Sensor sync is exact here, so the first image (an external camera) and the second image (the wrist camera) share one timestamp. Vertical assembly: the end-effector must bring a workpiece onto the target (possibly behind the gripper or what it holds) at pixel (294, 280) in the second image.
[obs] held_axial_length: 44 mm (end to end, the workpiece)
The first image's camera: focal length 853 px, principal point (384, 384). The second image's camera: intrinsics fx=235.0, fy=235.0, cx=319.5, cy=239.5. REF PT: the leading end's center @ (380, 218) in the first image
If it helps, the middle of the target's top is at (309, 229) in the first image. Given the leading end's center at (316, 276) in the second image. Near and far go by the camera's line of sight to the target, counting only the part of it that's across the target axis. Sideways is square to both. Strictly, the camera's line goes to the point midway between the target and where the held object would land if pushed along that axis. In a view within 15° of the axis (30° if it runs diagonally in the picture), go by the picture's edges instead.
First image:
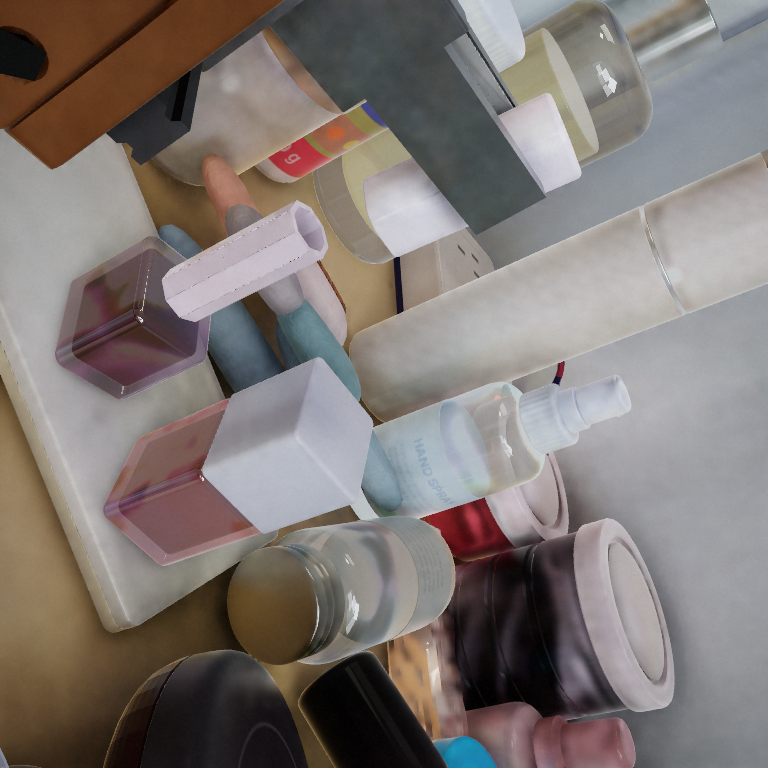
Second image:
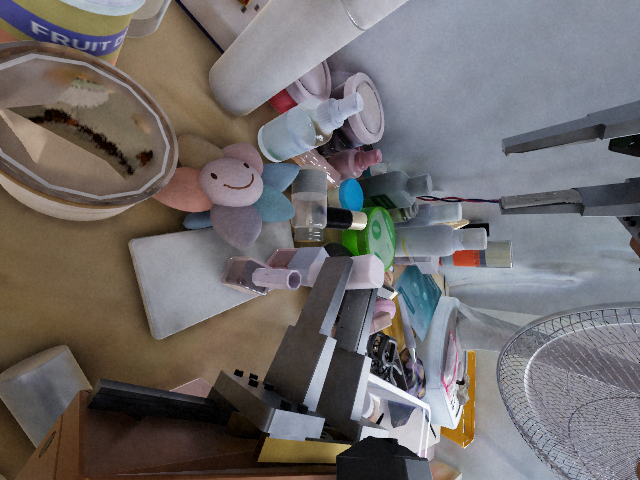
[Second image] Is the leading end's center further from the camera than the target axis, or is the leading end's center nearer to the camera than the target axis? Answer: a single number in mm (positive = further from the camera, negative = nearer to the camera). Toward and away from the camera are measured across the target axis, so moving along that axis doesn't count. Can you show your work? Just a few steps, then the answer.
The second image: leading end at (316, 276), target at (294, 280)
The first image: leading end at (380, 218), target at (309, 229)
Let g be the gap along the axis, d the offset away from the second image's camera, and s the offset downward in the second image
s ≈ -3.4 mm
In the second image it looks 14.0 mm out along the axis: 0.69 g + 0.73 d + 0.01 s = 14.0
In the first image it looks 14.9 mm out along the axis: 0.9 g - 0.24 d - 0.36 s = 14.9
Solving: g = 16.2 mm, d = 3.9 mm
=> 3.9
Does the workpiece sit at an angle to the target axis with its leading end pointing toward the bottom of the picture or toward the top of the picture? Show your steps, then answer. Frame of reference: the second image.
Leading end at (316, 276)
30 mm back along its center line: (355, 272)
If it were straight, that would be at (356, 279)
The difference has a component of 6.9 px toward the top of the picture
At about 1.8 px/mm, that's 6.9 / 1.8 = 3.8 mm
Its back end leans asin(3.8 / 30) = 7° that way, so its leading end points toward the bottom of the picture
=> Down
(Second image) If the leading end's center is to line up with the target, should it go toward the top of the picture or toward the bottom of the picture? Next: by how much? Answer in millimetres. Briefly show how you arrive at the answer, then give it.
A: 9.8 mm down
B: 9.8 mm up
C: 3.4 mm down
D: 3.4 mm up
Leading end at (316, 276), target at (294, 280)
Gap along the axis ≈ 16.3 mm
Pushed straight on, it lands at (299, 275)
Its miss has a component of 5.1 px toward the top of the picture
Scale that way ≈ 1.49 px/mm
Offset = 5.1 / 1.49 = 3.4 mm
=> C
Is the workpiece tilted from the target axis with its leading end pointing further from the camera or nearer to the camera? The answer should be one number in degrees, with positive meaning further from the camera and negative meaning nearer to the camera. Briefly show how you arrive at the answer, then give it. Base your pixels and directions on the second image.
Leading end at (316, 276)
30 mm back along its center line: (355, 272)
If it were straight, that would be at (356, 279)
The difference has a component of 0.8 px nearer to the camera
At about 0.96 px/mm, that's 0.8 / 0.96 = 0.8 mm
Its back end leans asin(0.8 / 30) = 2° that way, so its leading end points further from the camera
=> 2
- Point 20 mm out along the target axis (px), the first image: (382, 190)
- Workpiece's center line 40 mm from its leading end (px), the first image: (550, 141)
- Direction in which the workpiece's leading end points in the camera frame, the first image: [-0.89, 0.34, 0.31]
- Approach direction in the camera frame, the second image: [-0.76, 0.05, 0.65]
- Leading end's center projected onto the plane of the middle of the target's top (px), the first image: (321, 248)
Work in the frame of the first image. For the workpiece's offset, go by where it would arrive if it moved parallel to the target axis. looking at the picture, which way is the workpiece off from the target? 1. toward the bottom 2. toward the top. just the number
1
